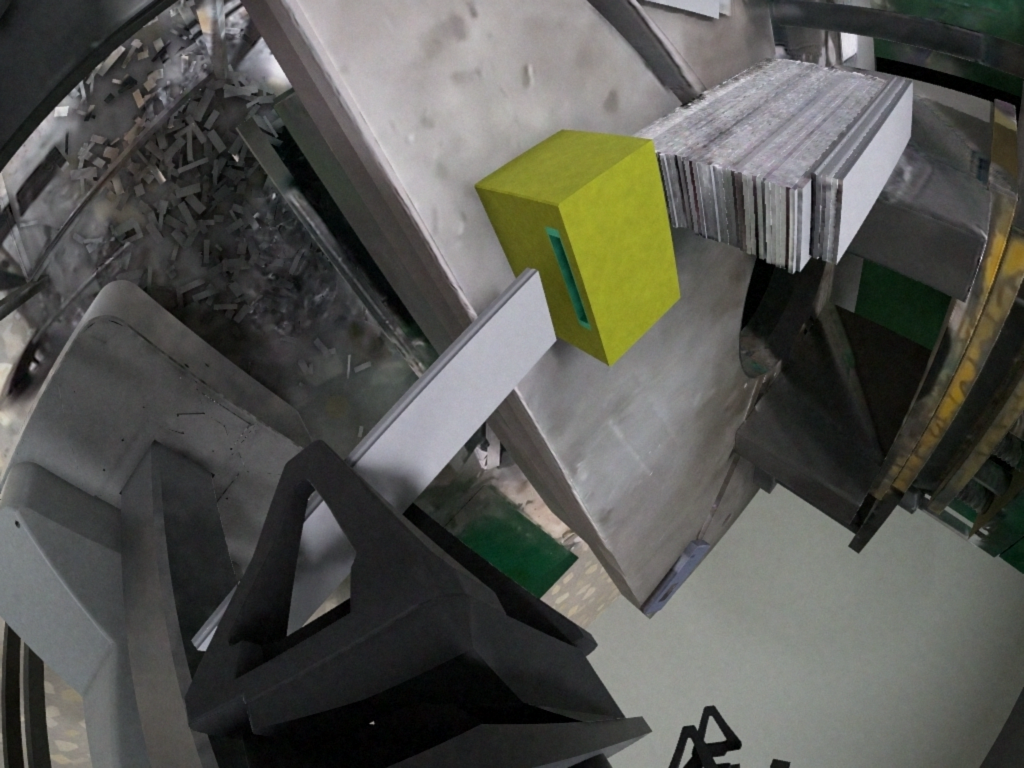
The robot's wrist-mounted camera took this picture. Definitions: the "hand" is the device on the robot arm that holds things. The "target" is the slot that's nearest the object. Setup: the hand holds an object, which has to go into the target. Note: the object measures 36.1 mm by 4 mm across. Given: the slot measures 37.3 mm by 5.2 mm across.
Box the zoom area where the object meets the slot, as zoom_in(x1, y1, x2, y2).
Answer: zoom_in(200, 190, 650, 640)
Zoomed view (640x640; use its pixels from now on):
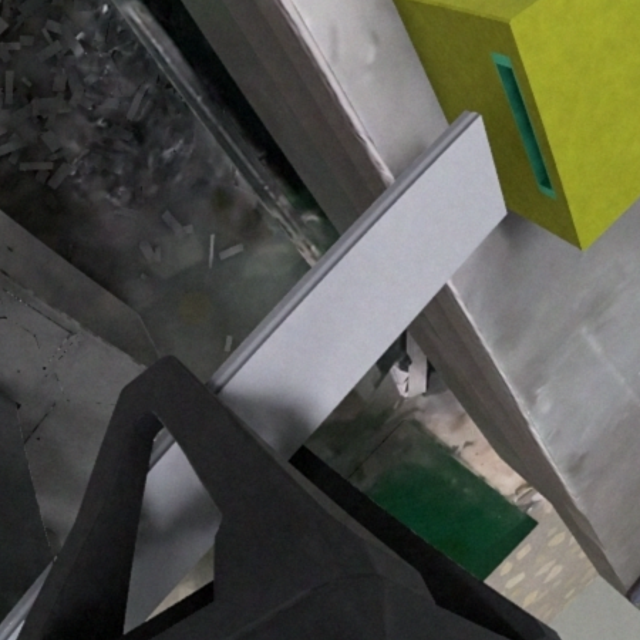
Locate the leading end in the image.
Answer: (488,165)
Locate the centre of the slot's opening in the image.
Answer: (526,130)
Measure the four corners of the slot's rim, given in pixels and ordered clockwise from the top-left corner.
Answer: (495,62), (511,68), (553,191), (538,183)
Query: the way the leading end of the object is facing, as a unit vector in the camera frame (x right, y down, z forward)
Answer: [0.64, -0.72, 0.26]
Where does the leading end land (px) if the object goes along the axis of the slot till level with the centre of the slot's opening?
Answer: (521,137)
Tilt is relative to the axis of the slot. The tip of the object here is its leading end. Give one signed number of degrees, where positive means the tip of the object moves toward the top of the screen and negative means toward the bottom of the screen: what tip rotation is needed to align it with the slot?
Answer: -6
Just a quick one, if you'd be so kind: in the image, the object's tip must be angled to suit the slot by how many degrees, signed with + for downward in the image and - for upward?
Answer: +6°
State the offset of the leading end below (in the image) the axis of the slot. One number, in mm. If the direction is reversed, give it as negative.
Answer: 0.5
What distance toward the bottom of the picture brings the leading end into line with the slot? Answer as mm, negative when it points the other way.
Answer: -0.5
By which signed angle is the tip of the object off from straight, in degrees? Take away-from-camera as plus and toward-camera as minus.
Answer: +3°
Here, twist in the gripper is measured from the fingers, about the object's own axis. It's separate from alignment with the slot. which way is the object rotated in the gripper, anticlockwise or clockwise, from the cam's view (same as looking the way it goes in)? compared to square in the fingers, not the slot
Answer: clockwise
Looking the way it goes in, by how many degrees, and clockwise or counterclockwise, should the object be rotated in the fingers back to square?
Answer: It should be rotated 14° counterclockwise back to square.
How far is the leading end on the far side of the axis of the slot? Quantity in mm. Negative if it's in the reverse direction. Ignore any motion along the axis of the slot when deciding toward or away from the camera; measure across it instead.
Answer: 4.3
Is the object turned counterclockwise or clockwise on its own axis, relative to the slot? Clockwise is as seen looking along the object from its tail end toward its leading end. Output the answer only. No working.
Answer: Clockwise
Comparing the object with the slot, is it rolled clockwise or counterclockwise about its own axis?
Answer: Clockwise
